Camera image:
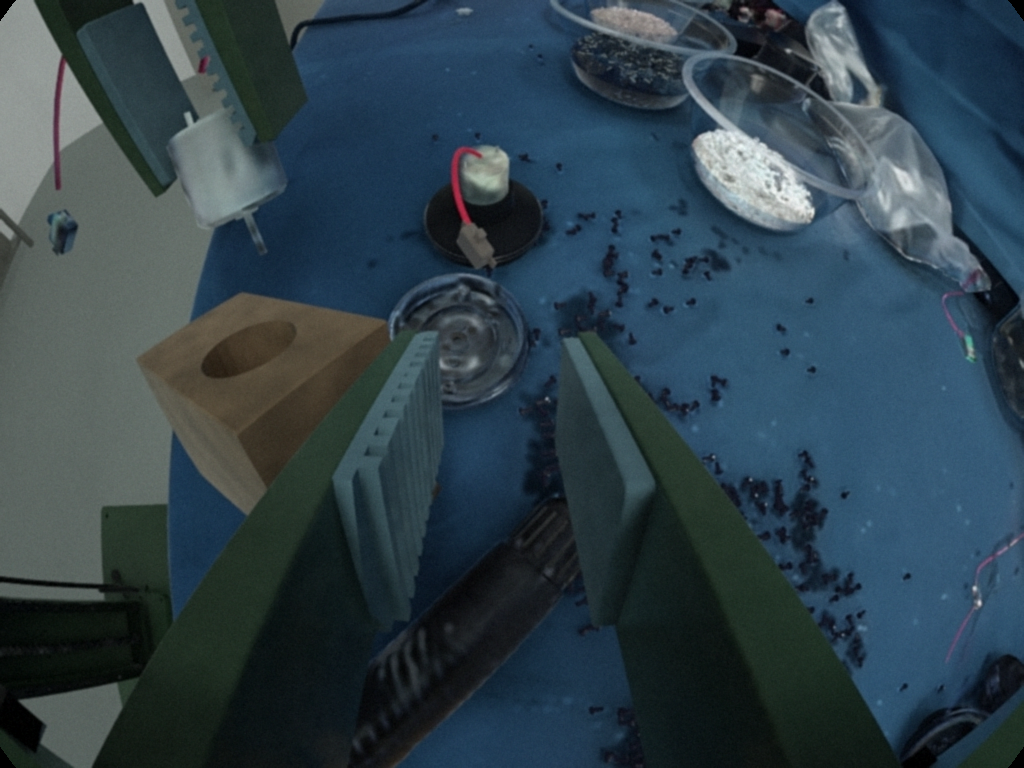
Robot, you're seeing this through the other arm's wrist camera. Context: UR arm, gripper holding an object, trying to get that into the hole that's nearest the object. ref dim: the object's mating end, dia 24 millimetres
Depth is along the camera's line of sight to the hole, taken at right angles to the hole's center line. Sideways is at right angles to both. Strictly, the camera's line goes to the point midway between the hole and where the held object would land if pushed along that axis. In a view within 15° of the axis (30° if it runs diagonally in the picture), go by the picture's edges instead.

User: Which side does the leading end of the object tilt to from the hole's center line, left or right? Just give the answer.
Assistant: right
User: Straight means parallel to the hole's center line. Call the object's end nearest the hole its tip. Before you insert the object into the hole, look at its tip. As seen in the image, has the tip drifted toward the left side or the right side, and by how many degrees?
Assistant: The right side, 8 degrees
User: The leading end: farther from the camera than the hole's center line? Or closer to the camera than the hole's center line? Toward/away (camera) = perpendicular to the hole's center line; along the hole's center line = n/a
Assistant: farther
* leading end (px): (263,253)
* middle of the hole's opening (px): (247,346)
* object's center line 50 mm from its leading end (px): (196,68)
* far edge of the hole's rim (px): (243,328)
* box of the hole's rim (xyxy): [200, 320, 296, 378]
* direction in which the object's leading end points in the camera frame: [0.17, 0.75, 0.64]
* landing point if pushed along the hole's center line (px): (283,320)
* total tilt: 8°
